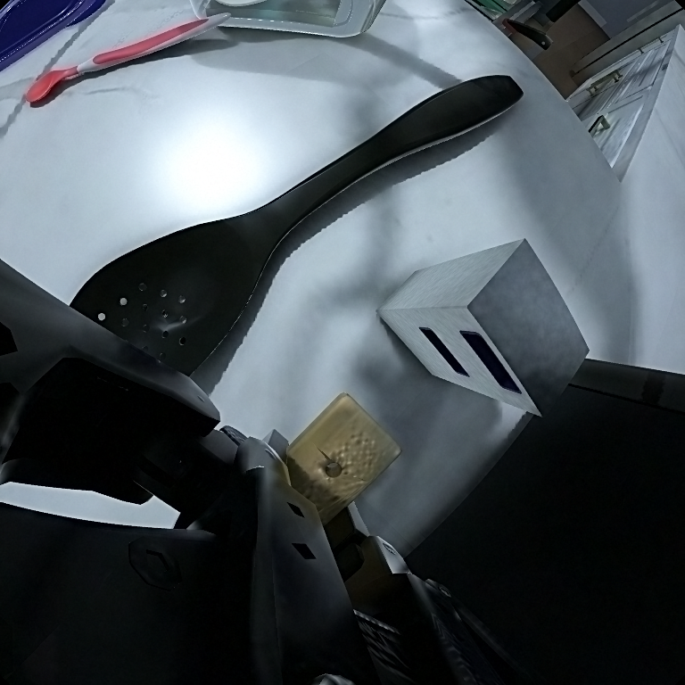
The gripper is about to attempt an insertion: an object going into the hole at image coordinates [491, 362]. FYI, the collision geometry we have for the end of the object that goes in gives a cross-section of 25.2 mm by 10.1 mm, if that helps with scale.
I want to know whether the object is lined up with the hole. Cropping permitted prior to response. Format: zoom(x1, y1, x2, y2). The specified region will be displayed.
zoom(270, 170, 650, 550)
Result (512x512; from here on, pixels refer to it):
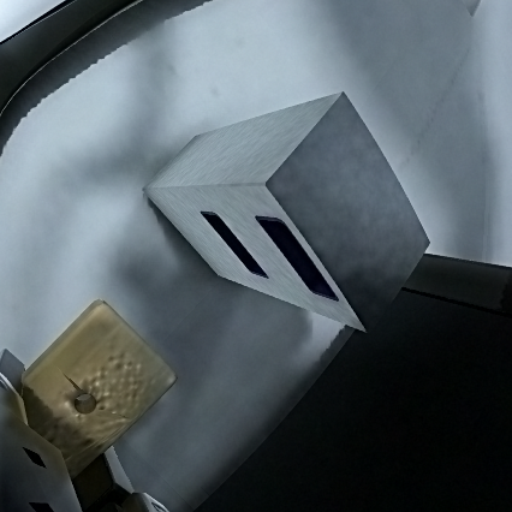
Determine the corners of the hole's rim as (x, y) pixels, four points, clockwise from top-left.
[256, 219], [283, 222], [337, 298], [310, 289]
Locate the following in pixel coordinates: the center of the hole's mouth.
[298, 259]
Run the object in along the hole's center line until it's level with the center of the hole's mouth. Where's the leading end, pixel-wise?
[259, 209]
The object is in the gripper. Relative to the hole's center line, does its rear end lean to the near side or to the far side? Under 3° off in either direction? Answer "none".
none
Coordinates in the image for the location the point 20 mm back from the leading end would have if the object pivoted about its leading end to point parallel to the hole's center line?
[77, 396]
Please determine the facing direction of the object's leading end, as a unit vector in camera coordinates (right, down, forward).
[0.71, -0.70, 0.09]
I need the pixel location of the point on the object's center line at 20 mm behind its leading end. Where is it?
[77, 397]
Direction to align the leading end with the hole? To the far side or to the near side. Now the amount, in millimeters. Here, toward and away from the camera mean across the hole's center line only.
Far side, 7.3 mm
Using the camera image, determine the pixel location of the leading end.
[140, 335]
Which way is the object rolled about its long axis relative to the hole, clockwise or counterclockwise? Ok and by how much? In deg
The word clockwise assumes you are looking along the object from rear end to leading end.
Counterclockwise, 9°
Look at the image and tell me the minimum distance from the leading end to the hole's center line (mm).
16.9 mm
